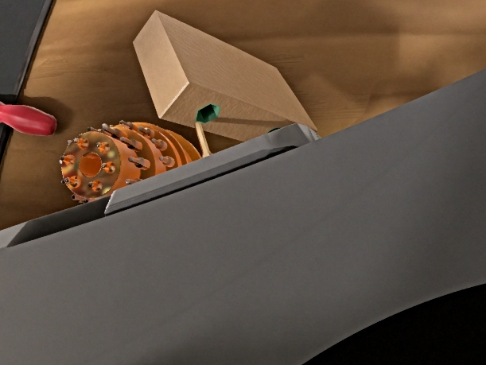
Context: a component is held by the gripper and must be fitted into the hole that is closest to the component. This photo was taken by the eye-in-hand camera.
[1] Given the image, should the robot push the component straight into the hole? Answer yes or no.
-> No. Swing the component's back end 6.5° right and 20.3° towards the camera, pivoting on its leading end. Move the component 4 mm right. Then guide it straight in.
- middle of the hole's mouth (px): (207,113)
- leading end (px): (196,122)
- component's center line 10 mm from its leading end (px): (206,153)
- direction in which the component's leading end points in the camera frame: [-0.28, -0.91, 0.31]
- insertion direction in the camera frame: [-0.30, -0.72, 0.62]
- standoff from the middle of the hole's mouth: 1 mm
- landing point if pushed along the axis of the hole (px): (195,118)
